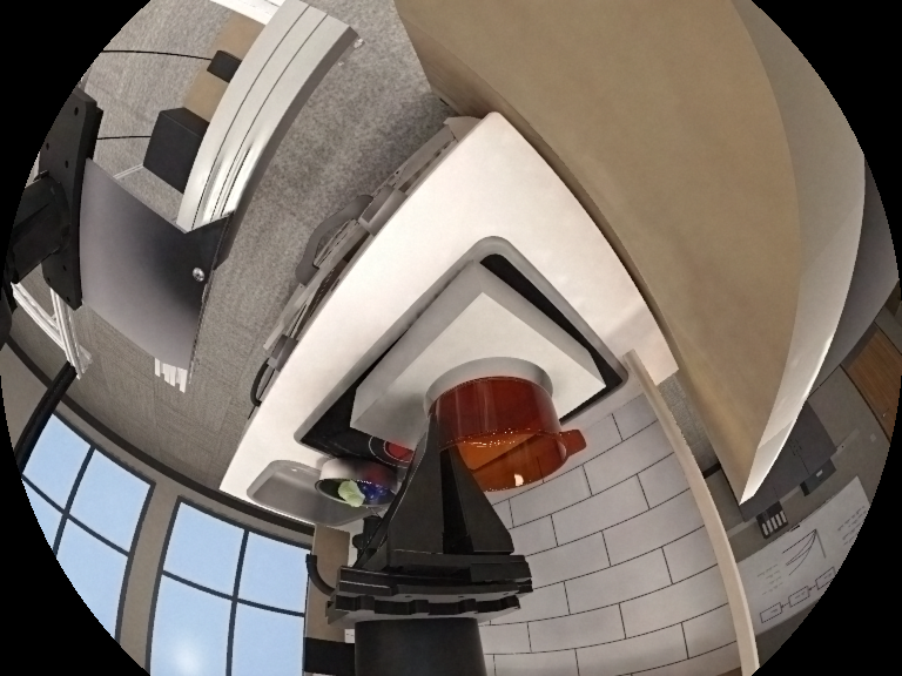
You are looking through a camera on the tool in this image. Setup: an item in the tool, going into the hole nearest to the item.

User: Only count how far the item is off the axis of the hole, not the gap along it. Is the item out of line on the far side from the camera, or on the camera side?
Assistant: On the far side from the camera, 6.5 mm.
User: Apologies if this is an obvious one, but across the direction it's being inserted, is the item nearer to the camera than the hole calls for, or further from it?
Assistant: further
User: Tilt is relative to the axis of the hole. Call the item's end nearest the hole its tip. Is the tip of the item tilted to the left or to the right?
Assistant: The tip is tilted to the right.
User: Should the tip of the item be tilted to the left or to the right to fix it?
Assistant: The tip should be tilted to the left.
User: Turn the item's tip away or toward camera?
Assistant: away
